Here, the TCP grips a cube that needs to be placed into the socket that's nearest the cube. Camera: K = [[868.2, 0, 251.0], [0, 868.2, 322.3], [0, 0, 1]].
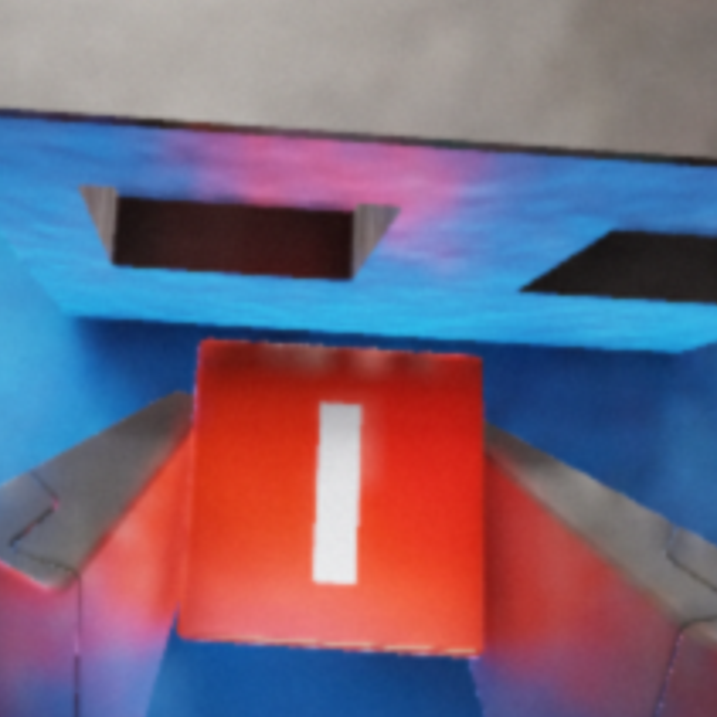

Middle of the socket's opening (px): [236, 240]
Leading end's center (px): [327, 370]
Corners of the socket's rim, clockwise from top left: [76, 183], [404, 205], [351, 281], [112, 266]
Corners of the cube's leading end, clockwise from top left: [198, 336], [485, 354], [425, 395], [208, 382]
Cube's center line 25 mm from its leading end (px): [318, 586]
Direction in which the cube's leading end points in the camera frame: [0.06, -0.97, 0.23]
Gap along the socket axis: 15.5 mm
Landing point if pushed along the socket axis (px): [332, 246]
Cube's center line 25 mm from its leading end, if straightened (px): [319, 585]
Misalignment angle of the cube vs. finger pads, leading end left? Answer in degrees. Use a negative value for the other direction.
1
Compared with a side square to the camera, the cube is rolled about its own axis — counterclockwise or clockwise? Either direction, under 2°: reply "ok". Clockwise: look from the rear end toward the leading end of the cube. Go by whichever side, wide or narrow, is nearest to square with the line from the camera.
Clockwise
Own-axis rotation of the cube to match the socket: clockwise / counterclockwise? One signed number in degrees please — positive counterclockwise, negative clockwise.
-2
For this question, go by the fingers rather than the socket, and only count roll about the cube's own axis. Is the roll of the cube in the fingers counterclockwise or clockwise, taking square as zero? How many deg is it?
0°
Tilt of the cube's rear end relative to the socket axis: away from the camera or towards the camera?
Towards
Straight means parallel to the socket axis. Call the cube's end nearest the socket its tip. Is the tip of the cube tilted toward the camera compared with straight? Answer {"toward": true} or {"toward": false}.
{"toward": false}
